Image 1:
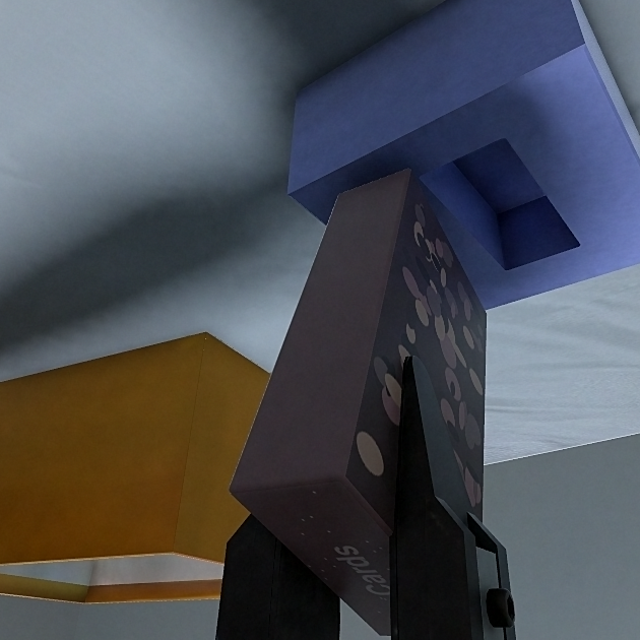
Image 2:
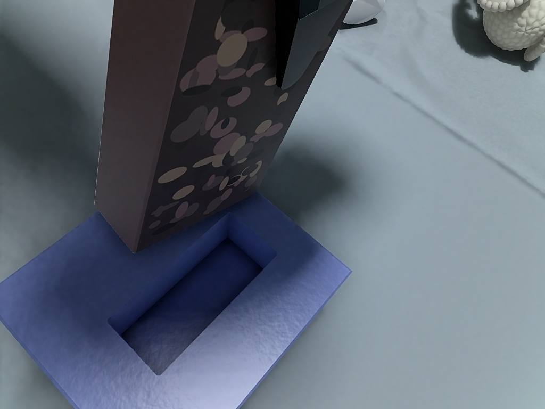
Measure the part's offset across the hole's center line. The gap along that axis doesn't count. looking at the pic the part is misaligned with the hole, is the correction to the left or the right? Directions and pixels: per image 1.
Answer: to the right
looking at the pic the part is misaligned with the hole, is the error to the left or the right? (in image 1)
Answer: to the left
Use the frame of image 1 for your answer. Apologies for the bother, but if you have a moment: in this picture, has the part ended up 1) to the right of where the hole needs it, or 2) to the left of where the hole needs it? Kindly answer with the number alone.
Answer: 2
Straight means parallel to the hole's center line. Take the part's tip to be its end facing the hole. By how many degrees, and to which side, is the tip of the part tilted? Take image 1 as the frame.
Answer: 6° to the right
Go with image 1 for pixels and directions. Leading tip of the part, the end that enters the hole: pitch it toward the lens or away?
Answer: Toward the lens
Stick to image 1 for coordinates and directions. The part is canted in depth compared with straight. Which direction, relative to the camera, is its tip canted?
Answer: Away from the camera
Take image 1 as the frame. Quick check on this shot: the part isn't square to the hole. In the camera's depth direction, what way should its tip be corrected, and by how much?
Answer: Toward the camera, 18°
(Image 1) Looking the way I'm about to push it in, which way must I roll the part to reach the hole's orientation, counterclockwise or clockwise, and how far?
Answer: Counterclockwise, 6°.
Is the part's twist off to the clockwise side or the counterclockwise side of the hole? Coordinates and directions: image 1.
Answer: clockwise
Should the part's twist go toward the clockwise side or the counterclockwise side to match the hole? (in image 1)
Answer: counterclockwise
